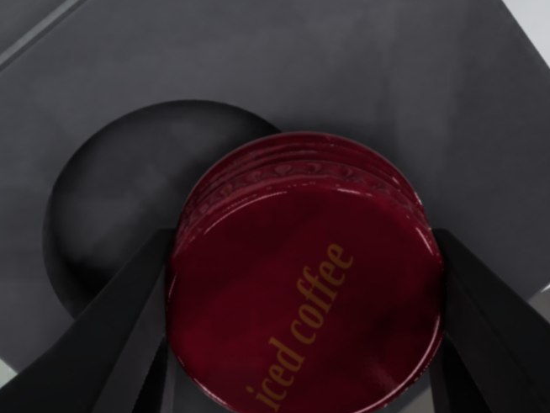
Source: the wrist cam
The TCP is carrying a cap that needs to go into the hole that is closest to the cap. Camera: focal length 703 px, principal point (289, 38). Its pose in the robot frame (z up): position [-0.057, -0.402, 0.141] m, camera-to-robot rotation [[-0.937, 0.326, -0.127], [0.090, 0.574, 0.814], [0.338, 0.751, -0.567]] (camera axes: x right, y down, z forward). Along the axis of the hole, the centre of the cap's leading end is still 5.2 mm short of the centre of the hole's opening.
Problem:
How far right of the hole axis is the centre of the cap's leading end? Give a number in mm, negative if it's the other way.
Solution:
+16.5
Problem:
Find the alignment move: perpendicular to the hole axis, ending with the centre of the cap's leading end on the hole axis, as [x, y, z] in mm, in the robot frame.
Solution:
[16.2, -4.4, -3.9]
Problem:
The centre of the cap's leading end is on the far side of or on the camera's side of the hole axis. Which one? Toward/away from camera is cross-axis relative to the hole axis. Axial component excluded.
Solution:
far side
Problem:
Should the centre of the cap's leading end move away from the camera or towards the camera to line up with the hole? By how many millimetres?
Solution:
5.0 mm towards
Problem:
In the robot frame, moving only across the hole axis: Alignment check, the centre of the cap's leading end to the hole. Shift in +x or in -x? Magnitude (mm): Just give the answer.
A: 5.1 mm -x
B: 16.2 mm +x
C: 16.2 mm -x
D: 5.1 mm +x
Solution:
B
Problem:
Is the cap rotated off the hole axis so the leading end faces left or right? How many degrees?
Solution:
11° right
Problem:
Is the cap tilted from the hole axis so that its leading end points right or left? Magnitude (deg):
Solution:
11° right
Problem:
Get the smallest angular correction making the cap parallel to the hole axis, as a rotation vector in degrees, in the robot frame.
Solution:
[0, -8, -7]
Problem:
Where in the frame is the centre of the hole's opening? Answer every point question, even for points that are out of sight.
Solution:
(187, 233)
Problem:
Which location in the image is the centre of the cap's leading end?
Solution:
(302, 244)
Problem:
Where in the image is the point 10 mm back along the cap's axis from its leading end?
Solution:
(304, 282)
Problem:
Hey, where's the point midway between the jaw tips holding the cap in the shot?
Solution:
(302, 259)
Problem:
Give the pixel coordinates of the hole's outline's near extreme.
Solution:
(147, 105)
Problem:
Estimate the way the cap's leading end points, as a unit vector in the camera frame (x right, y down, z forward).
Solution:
[-0.01, -0.25, 0.97]
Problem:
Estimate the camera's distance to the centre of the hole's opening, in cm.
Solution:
11.5 cm
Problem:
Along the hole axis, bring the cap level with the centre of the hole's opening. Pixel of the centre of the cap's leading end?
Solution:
(295, 229)
